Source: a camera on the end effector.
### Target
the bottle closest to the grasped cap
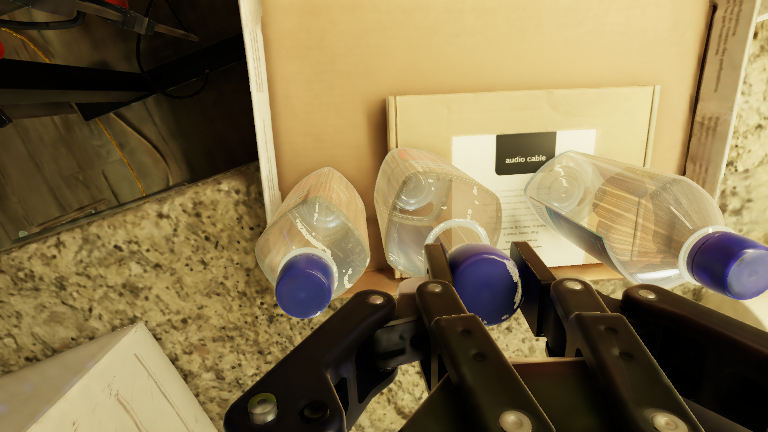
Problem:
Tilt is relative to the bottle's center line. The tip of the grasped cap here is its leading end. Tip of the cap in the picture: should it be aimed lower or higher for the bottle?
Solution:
higher
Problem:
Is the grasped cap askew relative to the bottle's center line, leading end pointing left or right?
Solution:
Right
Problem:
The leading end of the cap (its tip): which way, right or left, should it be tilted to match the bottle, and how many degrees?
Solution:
Left, 5°
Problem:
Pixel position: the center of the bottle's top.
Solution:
(467, 266)
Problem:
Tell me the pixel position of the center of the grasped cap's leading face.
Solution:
(474, 276)
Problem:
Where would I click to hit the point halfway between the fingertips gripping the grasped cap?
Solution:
(474, 262)
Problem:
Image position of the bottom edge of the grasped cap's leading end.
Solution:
(473, 311)
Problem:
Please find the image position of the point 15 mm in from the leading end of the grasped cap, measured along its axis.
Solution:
(482, 286)
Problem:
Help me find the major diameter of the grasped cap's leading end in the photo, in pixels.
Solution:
71
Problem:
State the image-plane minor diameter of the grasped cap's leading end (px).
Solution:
68
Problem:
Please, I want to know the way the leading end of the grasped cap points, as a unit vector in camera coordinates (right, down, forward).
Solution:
[0.01, -0.09, 1.00]
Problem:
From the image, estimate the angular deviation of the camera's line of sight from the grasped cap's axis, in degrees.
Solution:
18
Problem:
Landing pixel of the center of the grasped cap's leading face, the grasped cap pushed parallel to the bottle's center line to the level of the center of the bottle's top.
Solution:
(467, 266)
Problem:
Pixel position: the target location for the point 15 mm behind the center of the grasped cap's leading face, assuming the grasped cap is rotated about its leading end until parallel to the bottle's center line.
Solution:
(486, 293)
